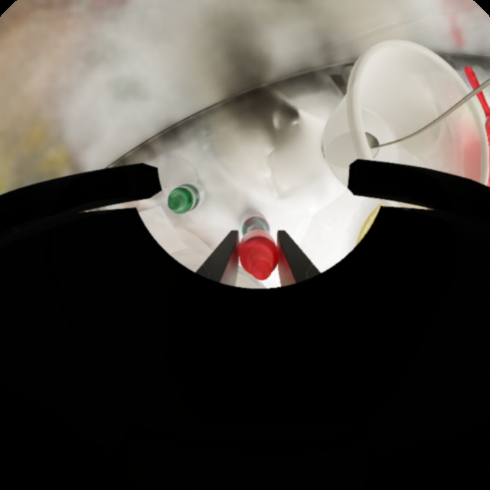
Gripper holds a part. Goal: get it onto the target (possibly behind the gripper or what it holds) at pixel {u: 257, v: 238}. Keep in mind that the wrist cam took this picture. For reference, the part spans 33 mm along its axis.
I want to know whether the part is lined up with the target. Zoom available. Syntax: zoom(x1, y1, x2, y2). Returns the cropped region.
zoom(210, 190, 310, 290)
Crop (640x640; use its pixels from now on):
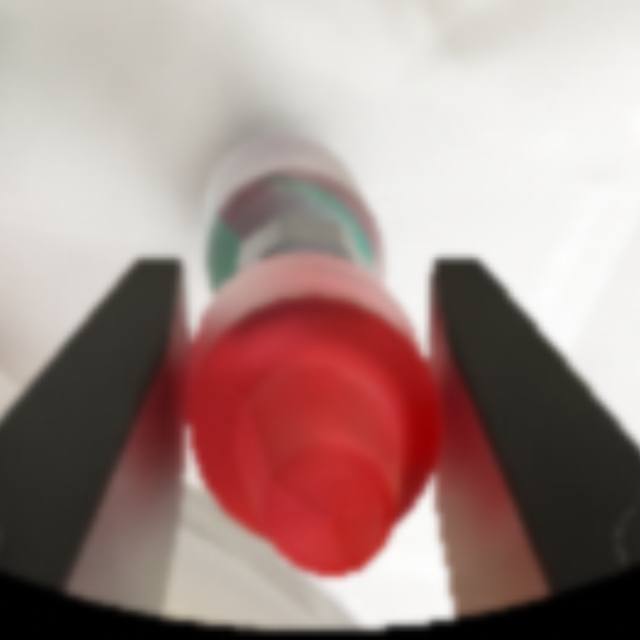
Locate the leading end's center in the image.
(306, 370)
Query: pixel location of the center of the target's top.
(303, 308)
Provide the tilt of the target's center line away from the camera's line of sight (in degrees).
16°
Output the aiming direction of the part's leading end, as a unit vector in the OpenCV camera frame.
[0.04, -0.28, 0.96]
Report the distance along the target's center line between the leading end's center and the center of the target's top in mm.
39.0 mm
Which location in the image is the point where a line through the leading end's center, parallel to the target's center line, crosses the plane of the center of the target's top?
(296, 265)
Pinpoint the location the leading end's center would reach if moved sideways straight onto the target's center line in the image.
(315, 425)
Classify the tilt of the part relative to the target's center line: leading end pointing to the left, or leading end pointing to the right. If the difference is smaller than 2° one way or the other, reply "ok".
ok
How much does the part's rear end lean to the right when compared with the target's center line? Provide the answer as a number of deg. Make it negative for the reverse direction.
-1
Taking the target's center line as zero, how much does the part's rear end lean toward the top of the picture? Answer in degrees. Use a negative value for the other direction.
+1
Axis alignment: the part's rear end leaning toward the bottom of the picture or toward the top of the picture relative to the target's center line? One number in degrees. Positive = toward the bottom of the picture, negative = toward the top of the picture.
-1
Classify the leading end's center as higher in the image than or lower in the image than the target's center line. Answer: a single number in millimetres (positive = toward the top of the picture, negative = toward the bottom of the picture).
+5.1
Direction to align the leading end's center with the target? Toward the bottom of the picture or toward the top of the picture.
down
